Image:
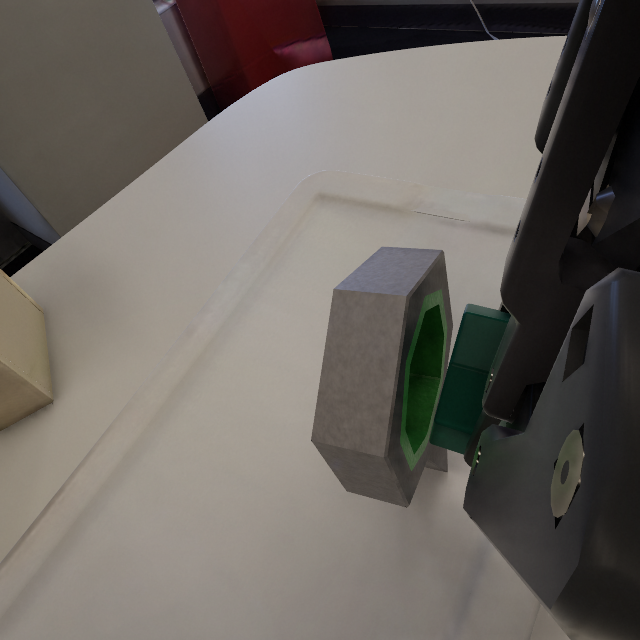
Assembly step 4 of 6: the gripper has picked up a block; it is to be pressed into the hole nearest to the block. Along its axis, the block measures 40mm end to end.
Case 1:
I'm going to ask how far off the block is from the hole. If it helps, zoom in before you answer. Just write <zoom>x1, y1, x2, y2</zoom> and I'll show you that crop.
<zoom>290, 220, 580, 510</zoom>
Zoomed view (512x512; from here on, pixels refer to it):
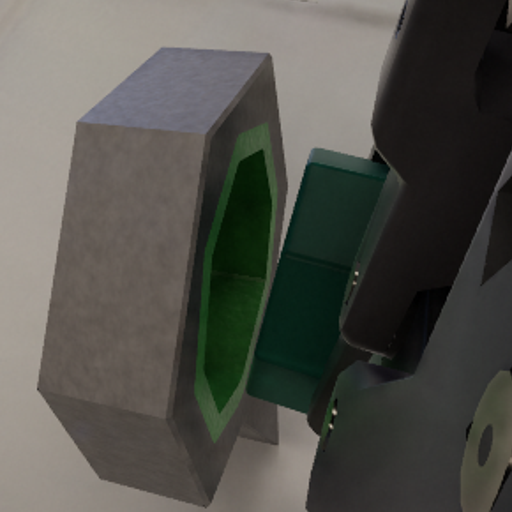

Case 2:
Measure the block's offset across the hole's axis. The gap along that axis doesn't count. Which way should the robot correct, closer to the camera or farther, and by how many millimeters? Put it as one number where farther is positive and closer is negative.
-2 mm

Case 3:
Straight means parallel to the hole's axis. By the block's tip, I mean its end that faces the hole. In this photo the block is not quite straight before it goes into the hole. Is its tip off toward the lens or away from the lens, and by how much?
Toward the lens, 9°

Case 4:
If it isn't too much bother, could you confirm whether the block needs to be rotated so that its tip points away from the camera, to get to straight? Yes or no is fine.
Yes

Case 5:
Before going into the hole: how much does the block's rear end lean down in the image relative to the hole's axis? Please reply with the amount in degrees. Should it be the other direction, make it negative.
7

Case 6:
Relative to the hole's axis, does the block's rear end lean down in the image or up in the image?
Down
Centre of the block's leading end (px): (277, 267)
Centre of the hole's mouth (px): (241, 277)
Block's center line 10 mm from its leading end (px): (342, 285)
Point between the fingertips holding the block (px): (407, 314)
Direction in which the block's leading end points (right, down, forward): [-0.93, -0.25, 0.27]
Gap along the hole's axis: 0.5 cm
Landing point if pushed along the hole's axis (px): (247, 262)
